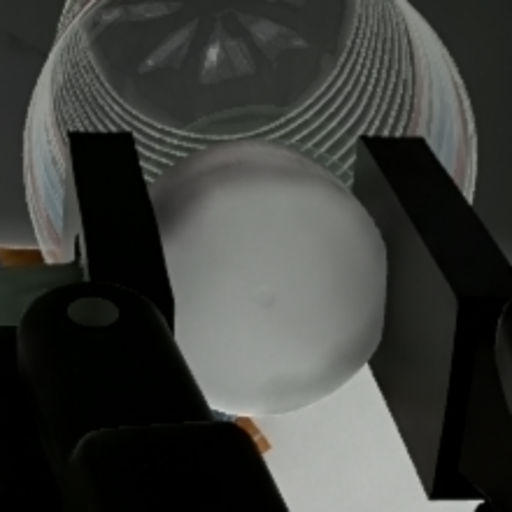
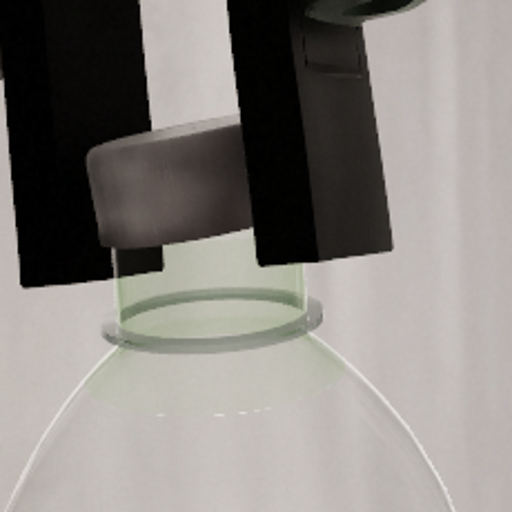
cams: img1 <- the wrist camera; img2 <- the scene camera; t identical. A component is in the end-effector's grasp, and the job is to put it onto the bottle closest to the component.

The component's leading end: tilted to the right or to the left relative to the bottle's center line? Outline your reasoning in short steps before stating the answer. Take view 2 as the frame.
Leading end at (212, 218)
10 mm back along its center line: (195, 137)
If it were straight, that would be at (207, 136)
The difference has a component of 11.8 px to the left
At about 8.37 px/mm, that's 11.8 / 8.37 = 1.4 mm
Its tail end leans asin(1.4 / 10) = 8° that way, so its leading end points to the right
Answer: Right

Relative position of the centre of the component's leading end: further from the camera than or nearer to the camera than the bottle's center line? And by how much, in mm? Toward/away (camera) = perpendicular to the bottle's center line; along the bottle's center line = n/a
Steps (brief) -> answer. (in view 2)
View 2: leading end at (212, 218), bottle at (211, 310)
View 1: leading end at (245, 262), bottle at (263, 257)
Let g be the gap along the axis, d the offset away from view 2's camera, and s the offset to the right in view 2
s ≈ 0.7 mm
In view 2 it looks 10.8 mm out along the axis: 0.97 g + 0.25 d = 10.8
In view 1 it looks 0.3 mm out along the axis: 0.35 g + 0.89 d + 0.28 s = 0.3
Solving: g = 12.4 mm, d = -4.7 mm
Answer: Nearer, 4.7 mm

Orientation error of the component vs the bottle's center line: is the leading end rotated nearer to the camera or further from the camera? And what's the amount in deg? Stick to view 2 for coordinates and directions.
Nearer, 1°
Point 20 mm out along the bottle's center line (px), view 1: (275, 324)
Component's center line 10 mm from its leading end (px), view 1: (263, 293)
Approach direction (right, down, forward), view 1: [0.07, -0.22, 0.97]
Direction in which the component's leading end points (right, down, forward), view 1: [-0.06, -0.17, 0.98]
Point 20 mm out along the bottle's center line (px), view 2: (202, 152)
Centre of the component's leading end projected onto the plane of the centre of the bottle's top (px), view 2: (217, 320)
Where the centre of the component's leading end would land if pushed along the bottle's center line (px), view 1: (240, 224)

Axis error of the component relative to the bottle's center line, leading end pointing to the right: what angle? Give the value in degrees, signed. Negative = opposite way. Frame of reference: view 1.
-8

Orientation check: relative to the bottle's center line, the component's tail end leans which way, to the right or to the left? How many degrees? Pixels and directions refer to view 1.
Right, 8°

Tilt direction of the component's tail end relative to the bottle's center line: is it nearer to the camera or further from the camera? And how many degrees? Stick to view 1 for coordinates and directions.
Nearer, 1°
